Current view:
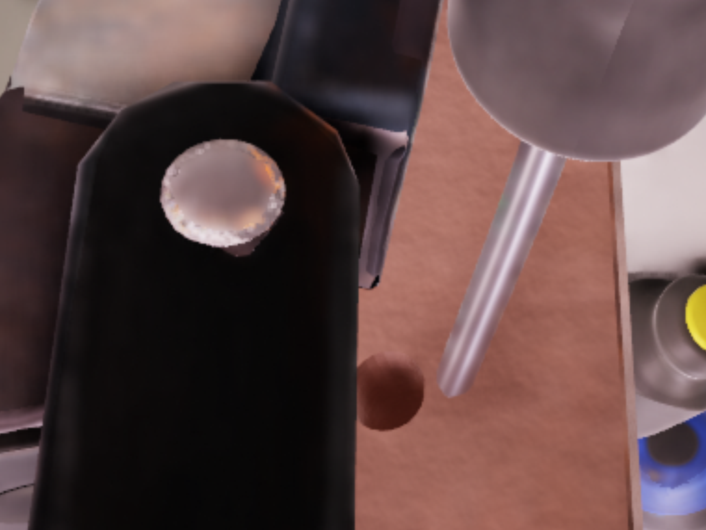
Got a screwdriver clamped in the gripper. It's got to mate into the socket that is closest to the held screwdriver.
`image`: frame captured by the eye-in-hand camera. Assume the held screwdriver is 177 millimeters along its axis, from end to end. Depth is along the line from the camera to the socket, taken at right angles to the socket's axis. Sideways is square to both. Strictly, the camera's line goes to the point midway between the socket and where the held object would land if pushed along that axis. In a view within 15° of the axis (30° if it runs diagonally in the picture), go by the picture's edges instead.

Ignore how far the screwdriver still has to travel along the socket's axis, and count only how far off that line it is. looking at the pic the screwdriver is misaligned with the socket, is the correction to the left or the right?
to the left
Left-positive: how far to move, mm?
6.4 mm
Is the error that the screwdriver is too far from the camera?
No
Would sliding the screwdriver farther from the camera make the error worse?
No
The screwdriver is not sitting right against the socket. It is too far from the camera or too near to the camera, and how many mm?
Too near to the camera, by 7.4 mm.
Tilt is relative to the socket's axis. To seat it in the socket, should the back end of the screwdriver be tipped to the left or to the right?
left
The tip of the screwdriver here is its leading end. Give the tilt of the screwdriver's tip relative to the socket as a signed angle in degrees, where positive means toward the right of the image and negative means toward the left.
-17°
